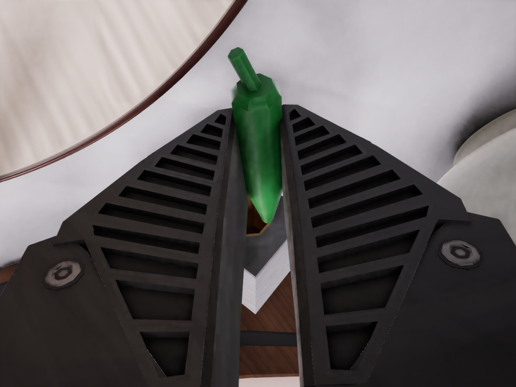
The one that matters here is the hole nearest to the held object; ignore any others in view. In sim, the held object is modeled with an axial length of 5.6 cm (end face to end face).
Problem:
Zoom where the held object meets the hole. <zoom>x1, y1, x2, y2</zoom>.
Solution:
<zoom>180, 110, 350, 280</zoom>
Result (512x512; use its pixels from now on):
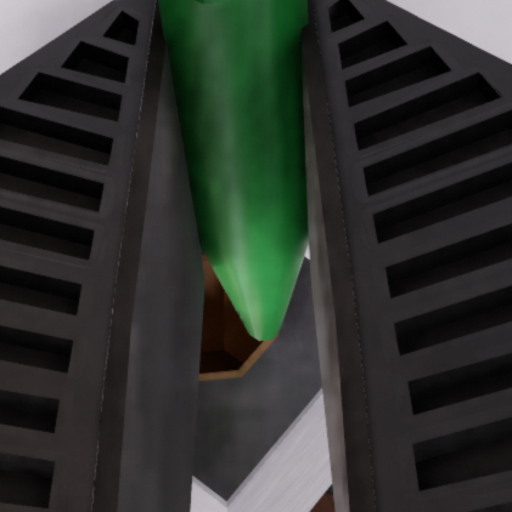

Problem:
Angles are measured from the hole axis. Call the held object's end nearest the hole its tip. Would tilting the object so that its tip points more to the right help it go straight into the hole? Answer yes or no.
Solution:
no

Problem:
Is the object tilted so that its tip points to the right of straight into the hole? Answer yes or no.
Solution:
yes

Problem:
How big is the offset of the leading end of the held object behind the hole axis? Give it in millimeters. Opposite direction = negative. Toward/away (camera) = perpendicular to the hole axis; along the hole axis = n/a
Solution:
-3

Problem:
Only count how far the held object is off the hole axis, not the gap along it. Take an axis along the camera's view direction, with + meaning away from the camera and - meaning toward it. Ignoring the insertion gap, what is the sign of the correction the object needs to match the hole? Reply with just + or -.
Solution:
+

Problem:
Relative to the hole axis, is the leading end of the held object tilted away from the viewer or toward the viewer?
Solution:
Toward

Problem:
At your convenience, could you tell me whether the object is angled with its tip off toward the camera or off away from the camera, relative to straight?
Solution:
Toward

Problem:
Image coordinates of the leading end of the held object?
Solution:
[264, 329]

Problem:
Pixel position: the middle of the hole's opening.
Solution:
[204, 315]

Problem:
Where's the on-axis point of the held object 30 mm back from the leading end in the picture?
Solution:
[243, 113]

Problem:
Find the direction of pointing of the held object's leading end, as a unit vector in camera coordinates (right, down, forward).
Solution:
[0.07, 0.60, 0.80]

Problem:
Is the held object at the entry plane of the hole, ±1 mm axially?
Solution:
No

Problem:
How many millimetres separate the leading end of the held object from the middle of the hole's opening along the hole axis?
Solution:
4 mm

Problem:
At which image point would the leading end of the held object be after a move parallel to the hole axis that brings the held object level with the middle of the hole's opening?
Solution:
[263, 347]
